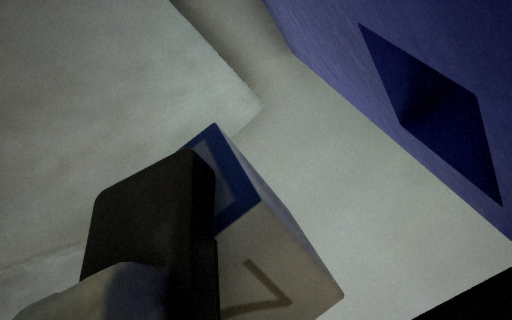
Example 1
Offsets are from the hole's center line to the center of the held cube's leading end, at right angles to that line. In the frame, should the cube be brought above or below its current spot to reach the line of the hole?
Below

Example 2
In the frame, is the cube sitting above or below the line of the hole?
Above

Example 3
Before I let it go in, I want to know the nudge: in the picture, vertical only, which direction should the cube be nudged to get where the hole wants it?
Down
